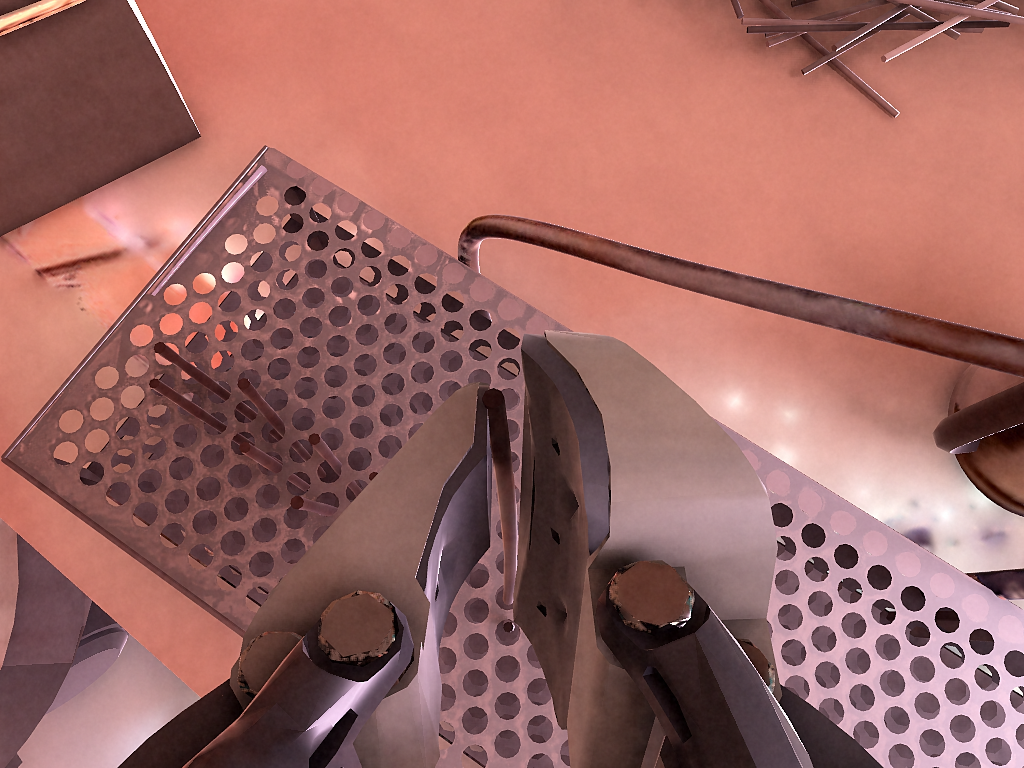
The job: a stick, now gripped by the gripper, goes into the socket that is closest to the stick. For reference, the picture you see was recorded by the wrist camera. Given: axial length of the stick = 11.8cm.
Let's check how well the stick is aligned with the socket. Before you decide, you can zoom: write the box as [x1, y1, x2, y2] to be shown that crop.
[470, 560, 570, 660]
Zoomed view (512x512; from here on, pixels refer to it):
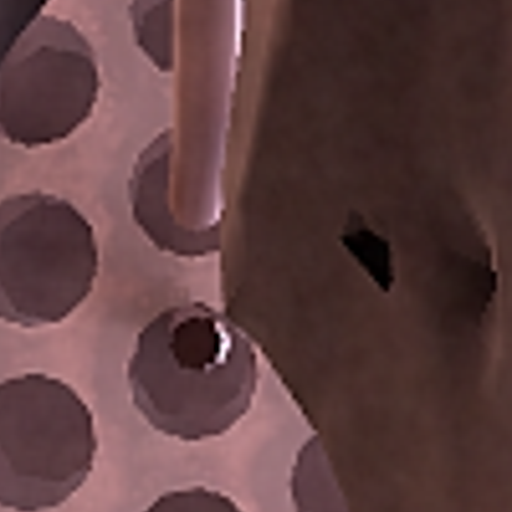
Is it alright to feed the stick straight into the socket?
Not yet. Tilt the stick's rear end 12 degrees toward the bottom of the picture, pivoting on its lower end. Then guide it straight in.
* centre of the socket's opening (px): [193, 190]
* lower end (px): [196, 203]
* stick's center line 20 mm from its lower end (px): [189, 104]
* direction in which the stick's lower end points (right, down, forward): [0.01, 0.47, 0.88]
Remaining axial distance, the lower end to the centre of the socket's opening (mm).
Can't tell exactly when looking along the axis: roughly 31 to 58 mm. A side view would help.
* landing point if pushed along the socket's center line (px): [193, 216]
